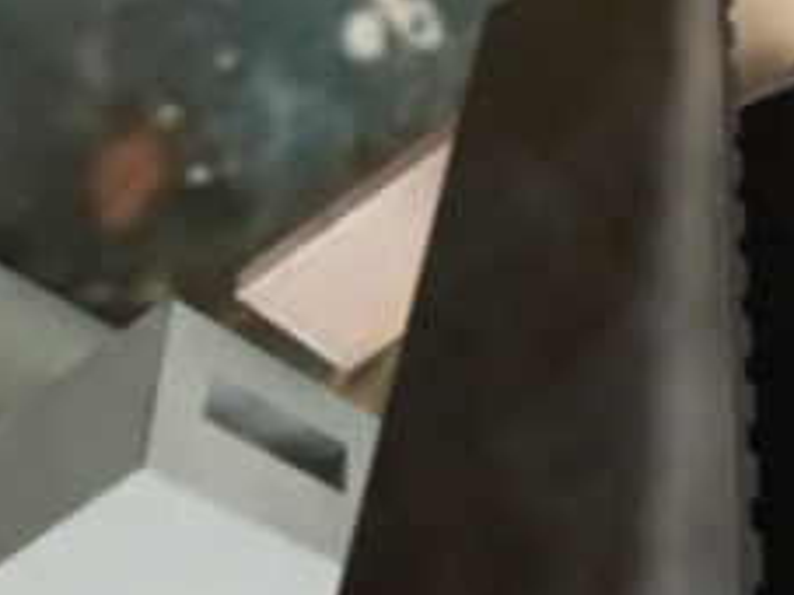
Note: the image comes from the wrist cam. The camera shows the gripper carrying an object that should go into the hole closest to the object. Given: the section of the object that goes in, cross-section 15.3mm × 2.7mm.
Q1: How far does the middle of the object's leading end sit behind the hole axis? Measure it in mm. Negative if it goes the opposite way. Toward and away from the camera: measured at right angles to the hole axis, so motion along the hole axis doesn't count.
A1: 4.1
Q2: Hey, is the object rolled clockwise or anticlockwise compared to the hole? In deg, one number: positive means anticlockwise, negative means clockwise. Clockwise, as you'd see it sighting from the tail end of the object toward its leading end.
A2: -1
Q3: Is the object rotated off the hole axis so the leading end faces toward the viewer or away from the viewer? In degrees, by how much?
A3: 1° toward
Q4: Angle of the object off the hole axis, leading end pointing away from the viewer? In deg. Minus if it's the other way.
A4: -1
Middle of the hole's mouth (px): (278, 432)
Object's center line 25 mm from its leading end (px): (497, 180)
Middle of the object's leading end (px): (292, 324)
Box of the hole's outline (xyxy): [202, 368, 346, 494]
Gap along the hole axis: 3.6 mm
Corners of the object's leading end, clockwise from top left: (235, 274), (346, 348), (346, 372), (232, 297)
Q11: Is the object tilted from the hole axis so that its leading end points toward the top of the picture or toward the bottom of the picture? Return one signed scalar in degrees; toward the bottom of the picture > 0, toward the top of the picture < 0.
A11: 0
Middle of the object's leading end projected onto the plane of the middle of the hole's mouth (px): (263, 344)
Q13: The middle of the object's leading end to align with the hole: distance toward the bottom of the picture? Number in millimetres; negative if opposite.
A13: 7.4
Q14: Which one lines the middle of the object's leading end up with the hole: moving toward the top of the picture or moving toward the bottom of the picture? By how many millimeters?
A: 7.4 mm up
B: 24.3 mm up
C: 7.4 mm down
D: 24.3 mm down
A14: C
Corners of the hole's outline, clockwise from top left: (209, 368), (346, 445), (345, 494), (202, 418)
